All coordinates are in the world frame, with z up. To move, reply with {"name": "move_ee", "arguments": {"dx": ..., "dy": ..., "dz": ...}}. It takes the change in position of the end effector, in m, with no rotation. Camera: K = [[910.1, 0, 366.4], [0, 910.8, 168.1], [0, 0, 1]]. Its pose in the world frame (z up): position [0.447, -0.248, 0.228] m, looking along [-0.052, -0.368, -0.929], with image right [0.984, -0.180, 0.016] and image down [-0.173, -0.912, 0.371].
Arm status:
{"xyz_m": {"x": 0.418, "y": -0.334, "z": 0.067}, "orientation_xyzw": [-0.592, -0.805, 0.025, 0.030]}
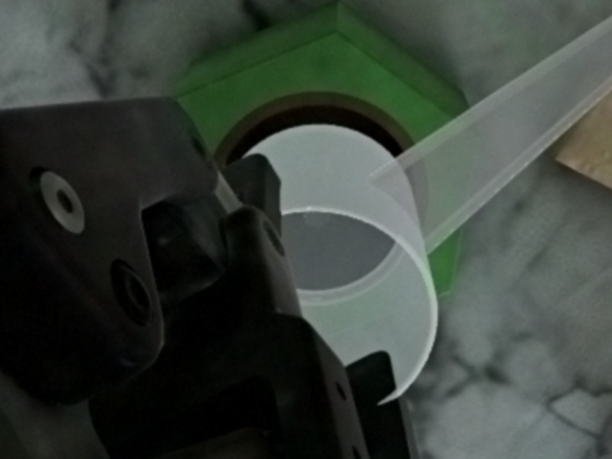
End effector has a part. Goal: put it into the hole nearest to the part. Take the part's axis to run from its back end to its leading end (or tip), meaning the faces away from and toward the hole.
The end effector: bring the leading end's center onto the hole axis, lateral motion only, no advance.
{"name": "move_ee", "arguments": {"dx": 0.000, "dy": 0.002, "dz": 0.000}}
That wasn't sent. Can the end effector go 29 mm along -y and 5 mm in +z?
{"name": "move_ee", "arguments": {"dx": 0.000, "dy": -0.029, "dz": 0.005}}
